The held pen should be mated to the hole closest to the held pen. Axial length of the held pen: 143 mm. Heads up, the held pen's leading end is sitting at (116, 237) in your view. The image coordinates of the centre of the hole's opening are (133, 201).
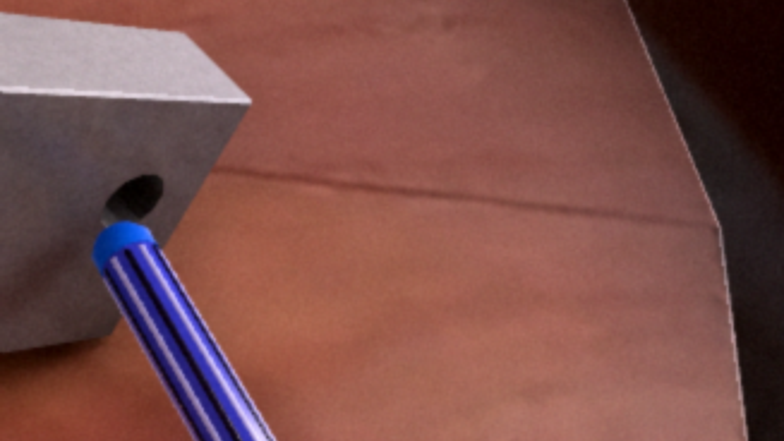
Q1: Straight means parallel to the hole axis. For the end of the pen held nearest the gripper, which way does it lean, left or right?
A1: left

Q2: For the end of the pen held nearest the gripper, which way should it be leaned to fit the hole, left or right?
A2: right

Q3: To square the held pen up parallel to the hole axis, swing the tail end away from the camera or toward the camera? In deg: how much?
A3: 5° away

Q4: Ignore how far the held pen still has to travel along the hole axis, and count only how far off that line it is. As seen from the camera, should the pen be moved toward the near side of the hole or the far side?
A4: far

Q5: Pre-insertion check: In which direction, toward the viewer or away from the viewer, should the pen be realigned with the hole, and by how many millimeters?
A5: Away from the viewer, 1.8 mm

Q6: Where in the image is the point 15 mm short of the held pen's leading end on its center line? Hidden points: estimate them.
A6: (172, 334)

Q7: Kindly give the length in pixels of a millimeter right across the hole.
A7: 9.0

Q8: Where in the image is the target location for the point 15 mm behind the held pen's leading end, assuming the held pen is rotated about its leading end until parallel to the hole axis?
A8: (194, 325)

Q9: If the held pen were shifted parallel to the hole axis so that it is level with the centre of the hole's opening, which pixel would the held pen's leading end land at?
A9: (98, 217)
